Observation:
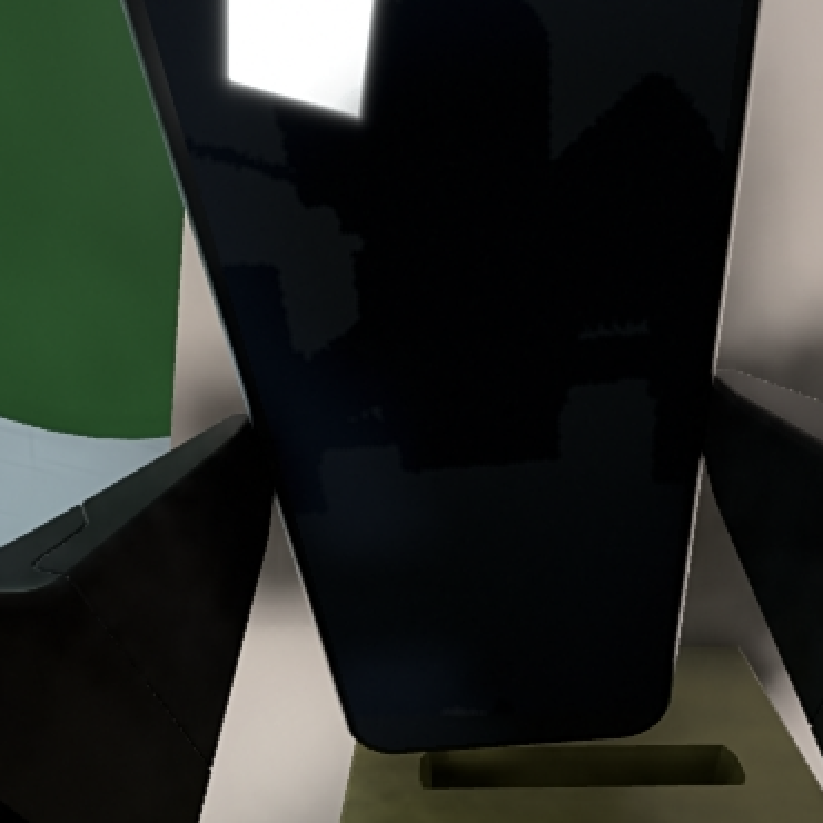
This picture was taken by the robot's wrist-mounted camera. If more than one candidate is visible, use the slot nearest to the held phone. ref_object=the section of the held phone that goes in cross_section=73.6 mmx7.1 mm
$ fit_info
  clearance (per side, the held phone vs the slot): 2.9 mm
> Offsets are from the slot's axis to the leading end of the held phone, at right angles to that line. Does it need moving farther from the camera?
Yes.
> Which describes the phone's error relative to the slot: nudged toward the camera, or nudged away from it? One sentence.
It's nudged toward the camera.
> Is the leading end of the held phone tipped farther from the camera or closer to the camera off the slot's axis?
Farther
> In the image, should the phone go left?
No
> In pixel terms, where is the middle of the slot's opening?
(580, 765)
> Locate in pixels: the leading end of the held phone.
(508, 739)
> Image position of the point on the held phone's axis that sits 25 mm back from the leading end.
(502, 660)
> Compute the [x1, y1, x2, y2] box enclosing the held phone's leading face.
[377, 720, 639, 757]
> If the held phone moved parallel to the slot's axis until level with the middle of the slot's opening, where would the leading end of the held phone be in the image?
(507, 767)
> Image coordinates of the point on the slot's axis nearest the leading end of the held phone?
(584, 737)
